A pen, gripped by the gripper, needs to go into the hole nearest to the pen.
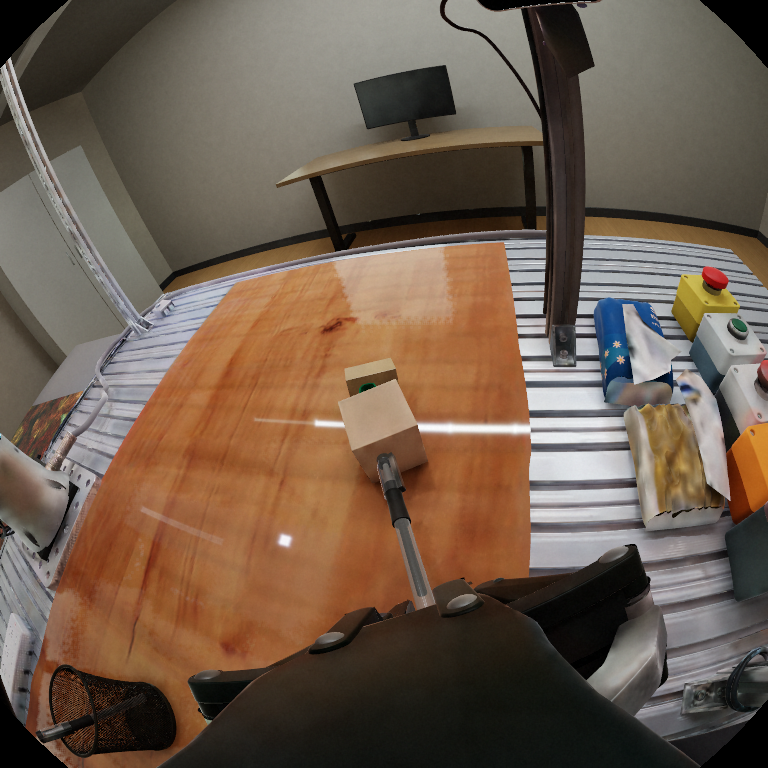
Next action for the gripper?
It's lined up and straight, so slide it straight in.
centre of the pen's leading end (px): (384,457)
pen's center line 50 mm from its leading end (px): (398,503)
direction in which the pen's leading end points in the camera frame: [-0.16, -0.41, 0.90]
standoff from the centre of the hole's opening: 120 mm
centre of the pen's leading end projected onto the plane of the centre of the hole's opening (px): (368,389)
